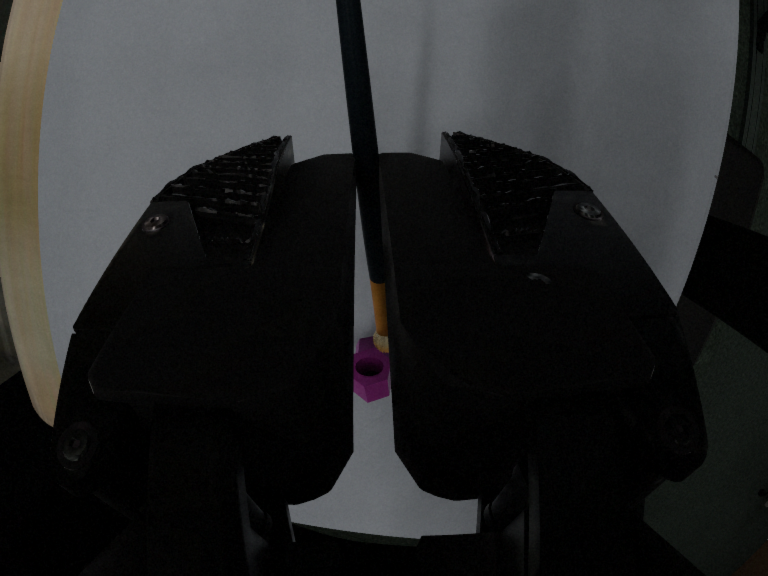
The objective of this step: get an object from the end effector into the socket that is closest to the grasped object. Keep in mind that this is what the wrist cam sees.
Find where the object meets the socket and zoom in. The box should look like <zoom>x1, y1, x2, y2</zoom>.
<zoom>330, 280, 450, 400</zoom>
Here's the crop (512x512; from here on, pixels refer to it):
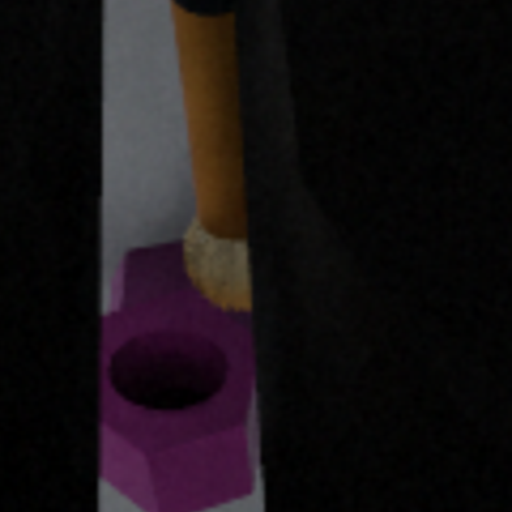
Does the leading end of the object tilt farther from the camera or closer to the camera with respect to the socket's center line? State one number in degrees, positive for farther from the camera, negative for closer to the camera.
+4
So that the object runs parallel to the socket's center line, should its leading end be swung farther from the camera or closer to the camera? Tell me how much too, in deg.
closer, 4 degrees
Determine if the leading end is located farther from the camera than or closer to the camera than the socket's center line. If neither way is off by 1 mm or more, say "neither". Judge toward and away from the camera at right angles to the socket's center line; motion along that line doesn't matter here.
closer
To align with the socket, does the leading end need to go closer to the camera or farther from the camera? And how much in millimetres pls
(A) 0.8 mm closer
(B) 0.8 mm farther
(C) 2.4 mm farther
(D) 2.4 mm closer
C
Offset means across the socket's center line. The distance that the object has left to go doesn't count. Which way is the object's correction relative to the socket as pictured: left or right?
Left
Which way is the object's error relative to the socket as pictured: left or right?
Right
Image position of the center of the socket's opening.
[168, 369]
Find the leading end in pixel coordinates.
[246, 291]
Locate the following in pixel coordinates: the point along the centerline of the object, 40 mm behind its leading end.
[219, 67]
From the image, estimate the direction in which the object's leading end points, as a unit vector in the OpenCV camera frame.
[0.07, 0.62, 0.78]
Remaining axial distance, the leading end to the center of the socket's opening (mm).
18.0 mm
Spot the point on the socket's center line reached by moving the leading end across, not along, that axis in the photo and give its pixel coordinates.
[153, 285]
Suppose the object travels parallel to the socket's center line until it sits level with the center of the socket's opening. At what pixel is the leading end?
[254, 375]
